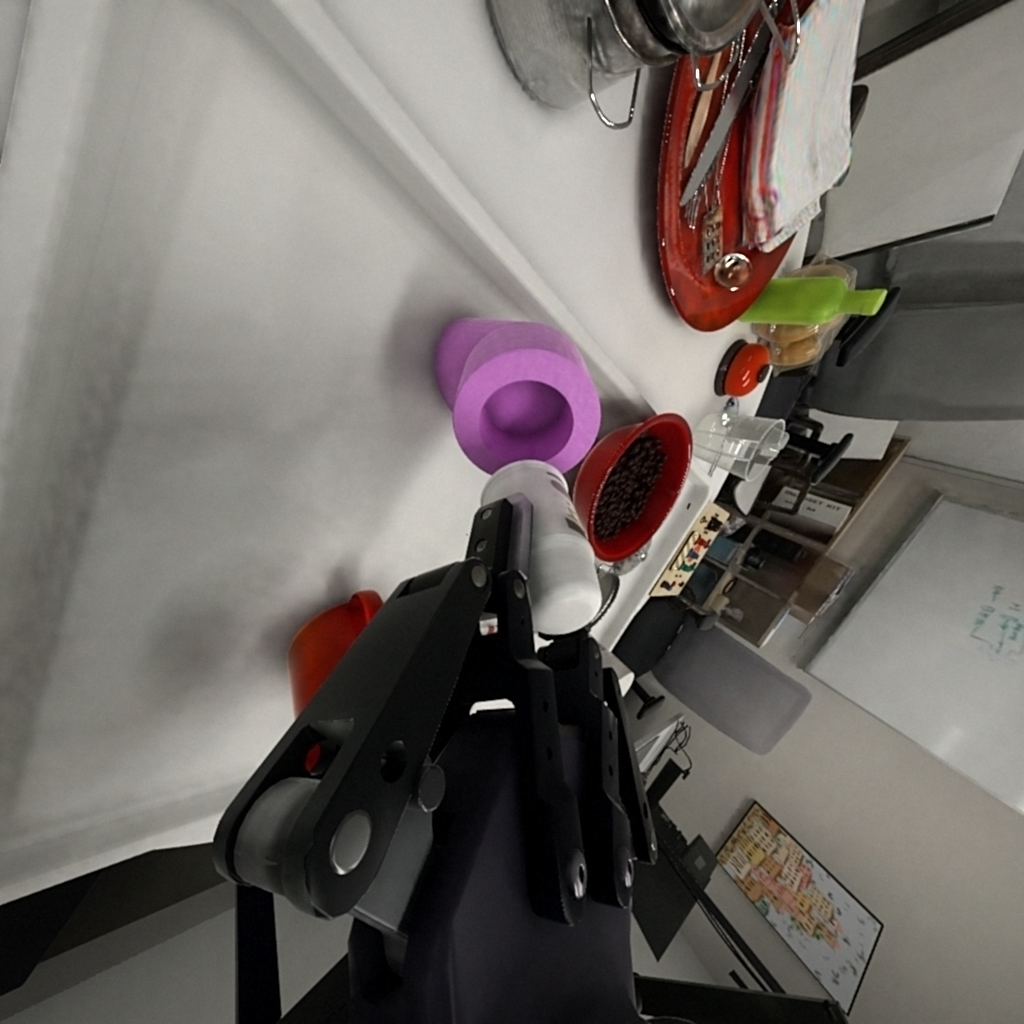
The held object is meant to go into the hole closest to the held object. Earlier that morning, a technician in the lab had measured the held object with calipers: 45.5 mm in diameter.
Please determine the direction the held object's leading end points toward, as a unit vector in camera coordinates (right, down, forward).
[-0.18, -0.60, 0.78]
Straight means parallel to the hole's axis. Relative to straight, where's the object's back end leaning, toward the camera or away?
It's leaning toward the camera.
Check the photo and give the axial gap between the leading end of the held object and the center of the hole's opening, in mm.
19
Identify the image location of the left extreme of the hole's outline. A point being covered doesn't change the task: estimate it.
[479, 429]
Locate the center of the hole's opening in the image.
[526, 427]
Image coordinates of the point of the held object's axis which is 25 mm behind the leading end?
[535, 530]
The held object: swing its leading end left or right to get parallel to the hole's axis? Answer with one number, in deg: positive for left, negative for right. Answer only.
-11
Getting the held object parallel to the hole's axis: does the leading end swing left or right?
right
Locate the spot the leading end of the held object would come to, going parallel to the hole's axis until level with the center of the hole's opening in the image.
[523, 475]
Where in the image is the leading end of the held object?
[524, 498]
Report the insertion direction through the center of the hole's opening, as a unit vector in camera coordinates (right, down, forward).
[0.01, -0.70, 0.71]
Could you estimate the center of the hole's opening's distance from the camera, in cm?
16.6 cm
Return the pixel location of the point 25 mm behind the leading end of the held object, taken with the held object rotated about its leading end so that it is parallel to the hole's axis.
[525, 535]
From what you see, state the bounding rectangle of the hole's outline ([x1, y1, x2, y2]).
[478, 380, 573, 465]
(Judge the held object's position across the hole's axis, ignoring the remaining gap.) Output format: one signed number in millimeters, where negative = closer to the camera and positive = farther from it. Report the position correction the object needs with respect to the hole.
-30
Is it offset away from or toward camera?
Away
